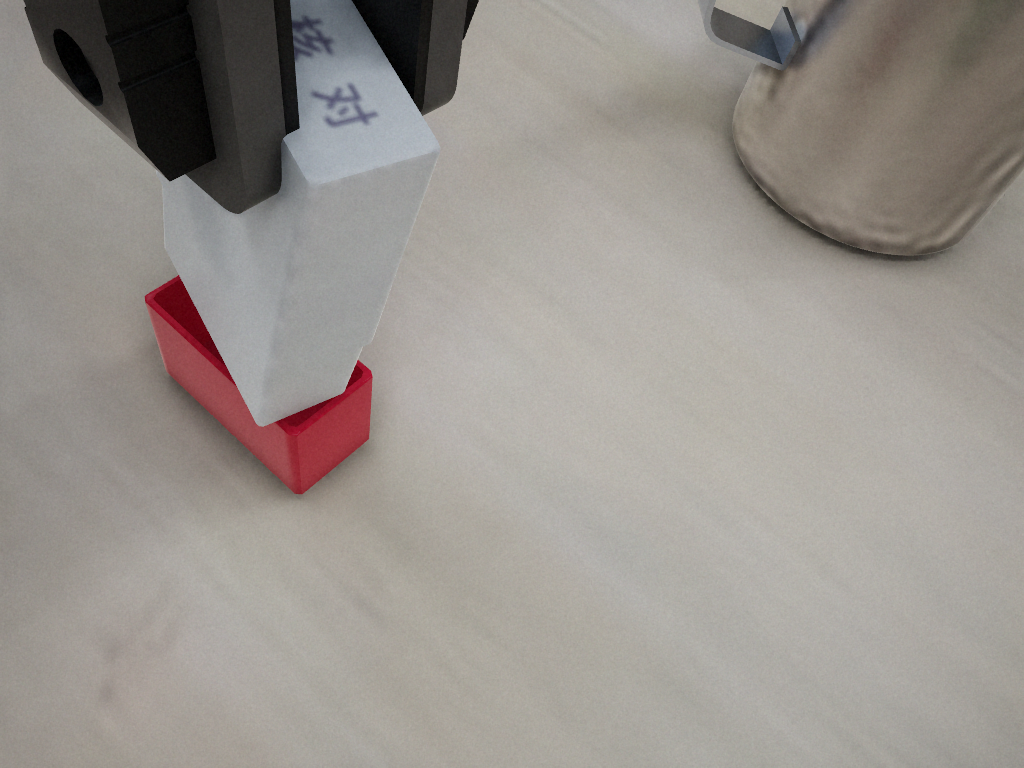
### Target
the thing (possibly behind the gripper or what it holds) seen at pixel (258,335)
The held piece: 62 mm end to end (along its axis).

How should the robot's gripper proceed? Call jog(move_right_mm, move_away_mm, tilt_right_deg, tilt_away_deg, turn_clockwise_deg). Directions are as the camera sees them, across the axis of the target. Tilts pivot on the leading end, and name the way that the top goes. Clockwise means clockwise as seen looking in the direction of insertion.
jog(0.1, 0.3, -7, 11, -15)
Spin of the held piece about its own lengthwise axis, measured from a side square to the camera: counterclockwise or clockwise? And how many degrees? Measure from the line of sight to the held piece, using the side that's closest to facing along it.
33 deg counterclockwise
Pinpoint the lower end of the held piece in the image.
(254, 317)
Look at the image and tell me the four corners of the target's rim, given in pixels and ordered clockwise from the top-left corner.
(149, 297), (226, 250), (367, 373), (293, 431)
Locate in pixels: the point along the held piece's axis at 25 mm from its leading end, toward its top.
(267, 233)
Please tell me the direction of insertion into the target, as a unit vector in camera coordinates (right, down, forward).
[-0.16, 0.54, 0.82]
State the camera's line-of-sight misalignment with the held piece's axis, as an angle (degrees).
27
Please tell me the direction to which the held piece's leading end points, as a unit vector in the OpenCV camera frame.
[-0.33, 0.39, 0.86]
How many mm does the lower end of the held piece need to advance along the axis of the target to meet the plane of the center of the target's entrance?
5.2 mm
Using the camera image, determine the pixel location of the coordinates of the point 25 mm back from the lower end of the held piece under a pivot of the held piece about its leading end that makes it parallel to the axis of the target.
(239, 206)
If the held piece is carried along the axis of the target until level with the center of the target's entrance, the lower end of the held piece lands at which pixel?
(257, 336)
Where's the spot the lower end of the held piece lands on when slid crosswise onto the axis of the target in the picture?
(255, 316)
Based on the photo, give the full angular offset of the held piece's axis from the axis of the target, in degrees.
13
